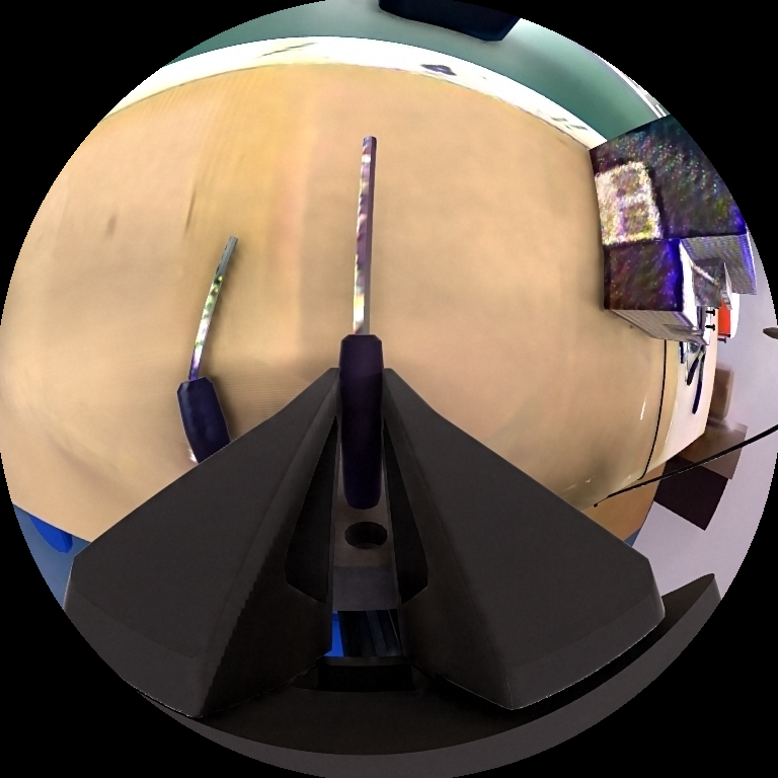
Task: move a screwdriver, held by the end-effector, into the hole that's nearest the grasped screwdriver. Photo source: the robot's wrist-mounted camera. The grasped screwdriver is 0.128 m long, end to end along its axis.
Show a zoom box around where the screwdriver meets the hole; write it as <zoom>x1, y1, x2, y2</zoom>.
<zoom>260, 360, 490, 590</zoom>
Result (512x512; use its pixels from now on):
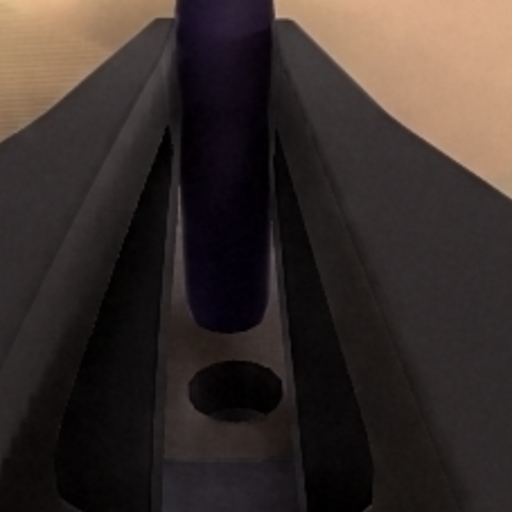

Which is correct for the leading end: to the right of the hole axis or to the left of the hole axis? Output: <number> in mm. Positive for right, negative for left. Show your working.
Leading end at (228, 317), hole at (235, 389)
Gap along the axis ≈ 11.4 mm
Pushed straight in, it lands at (230, 372)
Its miss has a component of 3.8 px left
Scale that way ≈ 6.18 px/mm
Offset = 3.8 / 6.18 = 0.6 mm
Final answer: -0.6

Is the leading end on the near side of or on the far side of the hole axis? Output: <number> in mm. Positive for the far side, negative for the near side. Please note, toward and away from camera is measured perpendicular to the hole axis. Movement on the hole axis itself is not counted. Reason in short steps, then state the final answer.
Leading end at (228, 317), hole at (235, 389)
Gap along the axis ≈ 11.4 mm
Pushed straight in, it lands at (230, 372)
Its miss has a component of 17.7 px to the far side
Scale that way ≈ 3.9 px/mm
Offset = 17.7 / 3.9 = 4.5 mm
Final answer: 4.5

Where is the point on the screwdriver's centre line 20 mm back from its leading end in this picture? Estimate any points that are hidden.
(225, 202)

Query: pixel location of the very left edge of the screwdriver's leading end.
(190, 317)

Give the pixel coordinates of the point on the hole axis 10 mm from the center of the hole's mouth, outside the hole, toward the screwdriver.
(233, 341)

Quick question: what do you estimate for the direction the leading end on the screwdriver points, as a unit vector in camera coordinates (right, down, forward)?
[-0.02, 0.98, 0.18]
